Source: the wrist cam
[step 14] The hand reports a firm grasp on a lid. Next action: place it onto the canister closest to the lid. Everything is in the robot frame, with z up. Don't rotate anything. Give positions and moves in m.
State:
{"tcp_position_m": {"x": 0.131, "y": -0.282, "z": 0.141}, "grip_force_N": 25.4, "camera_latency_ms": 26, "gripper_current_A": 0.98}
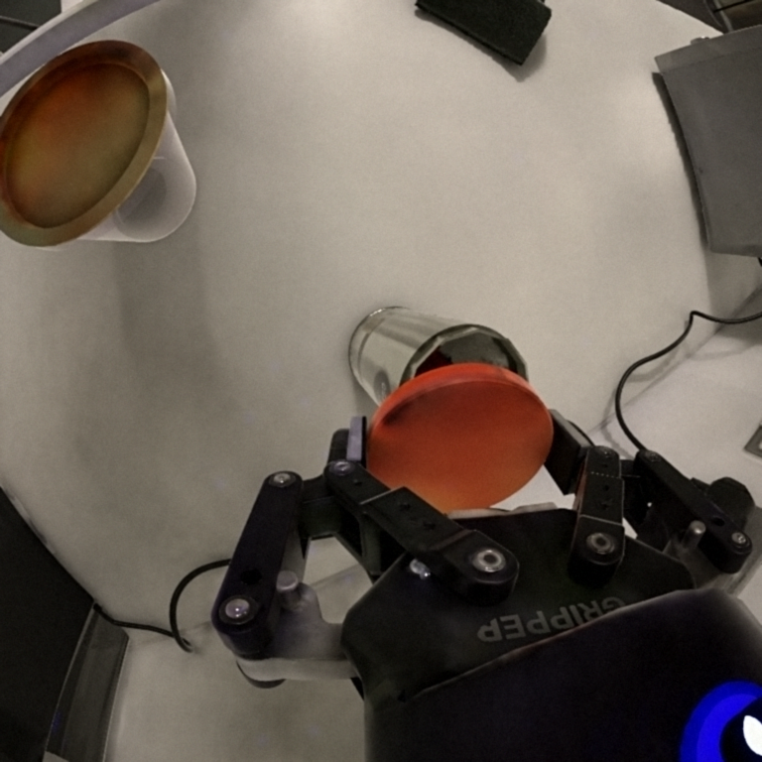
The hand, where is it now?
{"x": 0.131, "y": -0.282, "z": 0.141}
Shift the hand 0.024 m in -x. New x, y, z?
{"x": 0.107, "y": -0.282, "z": 0.141}
